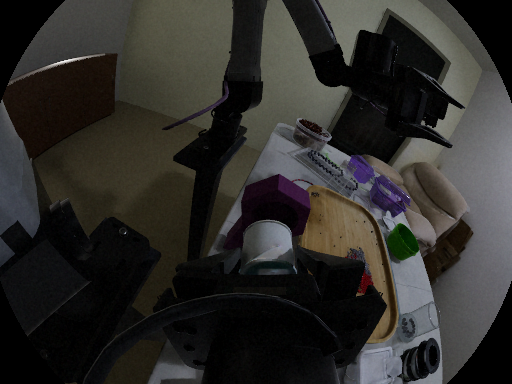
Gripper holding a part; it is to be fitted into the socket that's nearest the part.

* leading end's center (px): (267, 237)
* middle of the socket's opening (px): (274, 219)
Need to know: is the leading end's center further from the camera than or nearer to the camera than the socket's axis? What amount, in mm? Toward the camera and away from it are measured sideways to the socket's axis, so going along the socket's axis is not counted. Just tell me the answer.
2 mm further
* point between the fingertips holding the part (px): (268, 253)
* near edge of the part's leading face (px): (268, 219)
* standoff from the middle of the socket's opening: 23 mm
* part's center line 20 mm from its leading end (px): (267, 253)
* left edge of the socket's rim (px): (250, 217)
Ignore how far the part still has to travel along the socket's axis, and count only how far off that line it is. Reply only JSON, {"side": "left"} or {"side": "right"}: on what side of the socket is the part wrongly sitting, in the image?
{"side": "left"}
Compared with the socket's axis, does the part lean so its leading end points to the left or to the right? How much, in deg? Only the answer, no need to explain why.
5.5° left
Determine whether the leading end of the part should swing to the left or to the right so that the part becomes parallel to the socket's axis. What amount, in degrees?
5.5° right
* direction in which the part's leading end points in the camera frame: [0.04, -0.55, 0.83]
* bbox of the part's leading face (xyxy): [243, 219, 291, 252]
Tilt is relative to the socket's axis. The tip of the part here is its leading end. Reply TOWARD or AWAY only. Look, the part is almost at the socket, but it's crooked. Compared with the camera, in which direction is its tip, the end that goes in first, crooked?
AWAY
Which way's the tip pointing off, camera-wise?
Away from the camera.
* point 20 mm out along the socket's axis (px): (272, 234)
